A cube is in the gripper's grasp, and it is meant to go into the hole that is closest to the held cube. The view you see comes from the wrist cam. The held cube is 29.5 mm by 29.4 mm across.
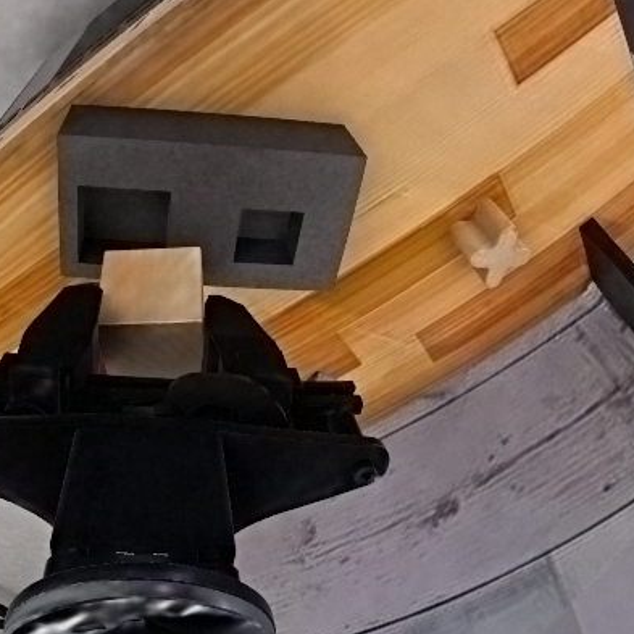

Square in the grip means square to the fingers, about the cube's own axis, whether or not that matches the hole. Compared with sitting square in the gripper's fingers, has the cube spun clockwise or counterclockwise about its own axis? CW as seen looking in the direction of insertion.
Counterclockwise

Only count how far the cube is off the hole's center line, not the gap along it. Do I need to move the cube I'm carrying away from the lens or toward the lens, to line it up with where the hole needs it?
I need to move it toward the lens.

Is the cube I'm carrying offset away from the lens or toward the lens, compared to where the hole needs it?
It's offset away from the lens.

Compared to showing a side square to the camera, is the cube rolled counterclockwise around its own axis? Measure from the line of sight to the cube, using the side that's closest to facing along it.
Yes

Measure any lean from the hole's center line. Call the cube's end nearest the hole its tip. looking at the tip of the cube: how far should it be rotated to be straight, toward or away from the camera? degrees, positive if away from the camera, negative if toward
+9.6°

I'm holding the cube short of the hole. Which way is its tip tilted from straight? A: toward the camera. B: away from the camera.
A

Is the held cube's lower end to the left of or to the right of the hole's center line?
Right

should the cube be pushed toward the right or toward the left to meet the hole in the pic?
toward the left

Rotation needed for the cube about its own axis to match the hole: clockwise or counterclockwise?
Clockwise

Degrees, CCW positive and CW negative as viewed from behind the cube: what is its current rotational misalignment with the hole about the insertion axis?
8.9°

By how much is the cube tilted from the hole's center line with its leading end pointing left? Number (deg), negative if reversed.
-0.1

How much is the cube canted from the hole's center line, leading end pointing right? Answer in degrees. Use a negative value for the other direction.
0.1
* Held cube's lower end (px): [156, 281]
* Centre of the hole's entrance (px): [122, 228]
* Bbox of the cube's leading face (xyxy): [104, 245, 204, 312]
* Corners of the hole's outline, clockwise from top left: [77, 185], [171, 191], [165, 268], [78, 263]
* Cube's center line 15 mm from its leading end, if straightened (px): [155, 311]
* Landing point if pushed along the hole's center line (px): [158, 237]
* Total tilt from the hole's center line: 9.6 degrees
